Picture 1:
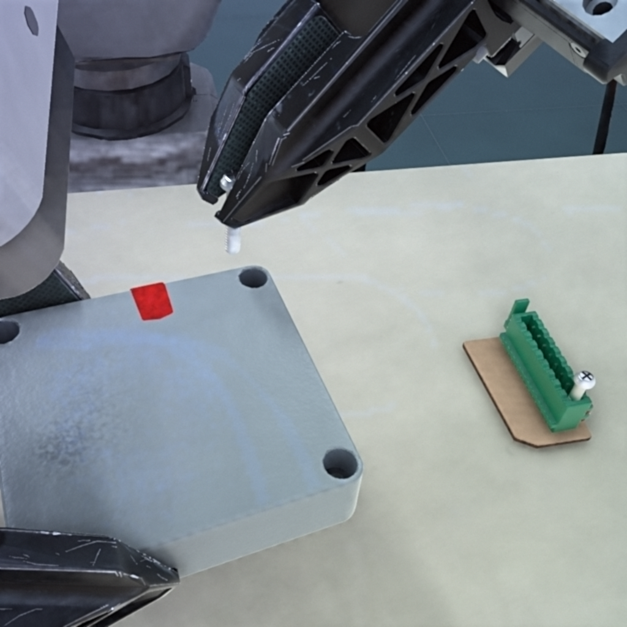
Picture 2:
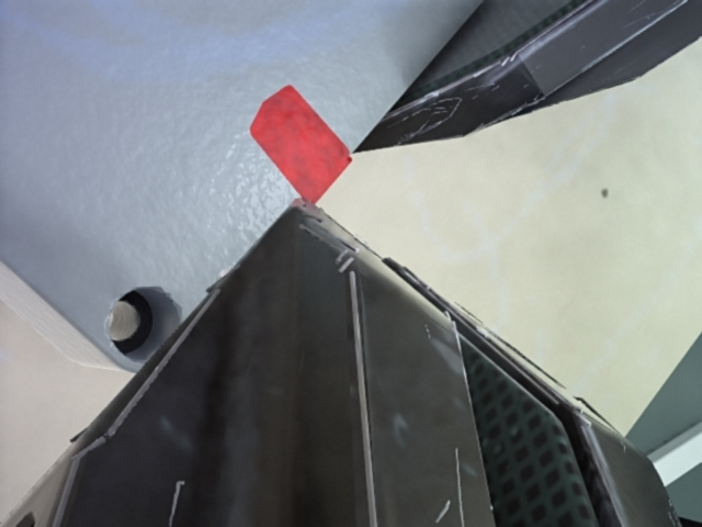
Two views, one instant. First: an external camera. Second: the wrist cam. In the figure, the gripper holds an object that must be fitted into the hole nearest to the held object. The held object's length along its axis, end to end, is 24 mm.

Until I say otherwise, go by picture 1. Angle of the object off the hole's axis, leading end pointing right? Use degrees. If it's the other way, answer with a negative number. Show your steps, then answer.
Leading end at (232, 250)
20 mm back along its center line: (234, 188)
If it were straight, that would be at (231, 191)
The difference has a component of 2.9 px right
At about 4.01 px/mm, that's 2.9 / 4.01 = 0.7 mm
Its rear end leans asin(0.7 / 20) = 2° that way, so its leading end points left
So: -2
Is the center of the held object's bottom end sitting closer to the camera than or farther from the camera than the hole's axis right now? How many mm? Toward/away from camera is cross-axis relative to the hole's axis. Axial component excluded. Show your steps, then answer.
Picture 1: leading end at (232, 250), hole at (253, 277)
Picture 2: leading end at (230, 285), hole at (146, 324)
Let g be the gap along the axis, d the offset away from picture 1's camera, and s the offset to the right in picture 1
s ≈ -5.9 mm
In picture 1 it looks 7.1 mm out along the axis: 0.71 g + 0.7 d + 0.01 s = 7.1
In picture 2 it looks -5.1 mm across the axis (down is positive): 0.79 d + 0.61 s = -5.1
Solving: g = 12.0 mm, d = -1.9 mm
So: 1.9 mm closer
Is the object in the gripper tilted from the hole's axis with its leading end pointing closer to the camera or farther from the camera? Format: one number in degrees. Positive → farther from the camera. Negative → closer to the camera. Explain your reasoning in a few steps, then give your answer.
If it were straight, the object would be seen about 47° from end-on
It's seen about 52° from end-on
Its rear end leans 52 - 47 = 5° farther from the camera, so its leading end points closer to the camera
So: -5
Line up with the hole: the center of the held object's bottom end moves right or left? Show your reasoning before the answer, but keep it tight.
Leading end at (232, 250), hole at (253, 277)
Gap along the axis ≈ 12.1 mm
Pushed straight in, it lands at (232, 282)
Its miss has a component of 20.7 px left
Scale that way ≈ 3.53 px/mm
Offset = 20.7 / 3.53 = 5.9 mm
So: right
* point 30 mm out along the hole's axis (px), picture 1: (254, 193)
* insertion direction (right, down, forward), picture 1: [-0.07, 0.67, 0.73]
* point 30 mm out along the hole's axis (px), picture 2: (282, 343)
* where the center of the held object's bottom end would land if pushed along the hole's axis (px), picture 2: (182, 284)
